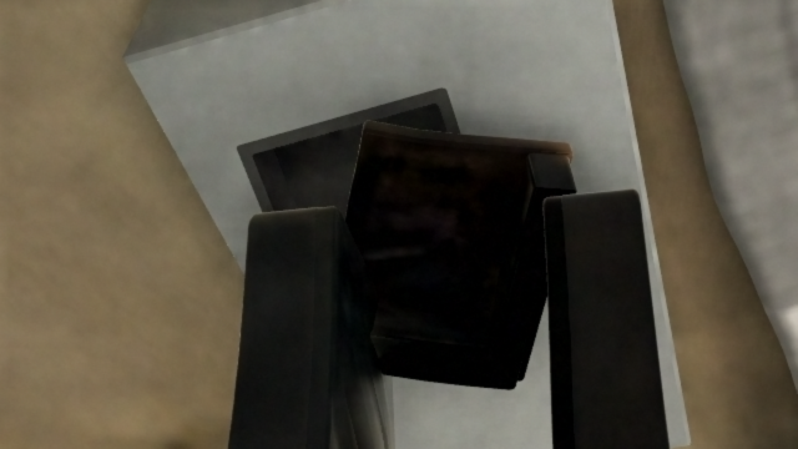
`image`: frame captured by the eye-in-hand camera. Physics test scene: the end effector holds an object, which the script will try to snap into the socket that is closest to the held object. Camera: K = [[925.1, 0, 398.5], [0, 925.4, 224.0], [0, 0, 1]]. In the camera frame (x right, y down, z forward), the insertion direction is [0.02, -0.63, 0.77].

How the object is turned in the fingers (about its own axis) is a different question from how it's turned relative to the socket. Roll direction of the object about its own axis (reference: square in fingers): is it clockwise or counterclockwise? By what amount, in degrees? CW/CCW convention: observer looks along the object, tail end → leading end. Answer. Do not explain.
17° clockwise
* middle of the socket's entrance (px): (375, 219)
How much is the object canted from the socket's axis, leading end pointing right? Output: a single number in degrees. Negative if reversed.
2
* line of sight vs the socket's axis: 39°
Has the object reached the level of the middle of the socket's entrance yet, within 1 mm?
no
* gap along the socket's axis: 8.6 mm
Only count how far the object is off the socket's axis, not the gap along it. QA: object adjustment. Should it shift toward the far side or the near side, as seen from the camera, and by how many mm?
Far side, 5.6 mm
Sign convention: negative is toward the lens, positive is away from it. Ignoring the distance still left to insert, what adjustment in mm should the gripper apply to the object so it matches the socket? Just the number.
5.6
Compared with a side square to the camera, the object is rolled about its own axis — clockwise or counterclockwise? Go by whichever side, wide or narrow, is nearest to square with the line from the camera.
clockwise
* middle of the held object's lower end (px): (444, 233)
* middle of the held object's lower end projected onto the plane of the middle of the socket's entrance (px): (442, 174)
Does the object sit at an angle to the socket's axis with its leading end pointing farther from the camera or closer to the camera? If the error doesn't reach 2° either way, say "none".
farther
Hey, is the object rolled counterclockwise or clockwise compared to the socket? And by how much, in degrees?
24° clockwise
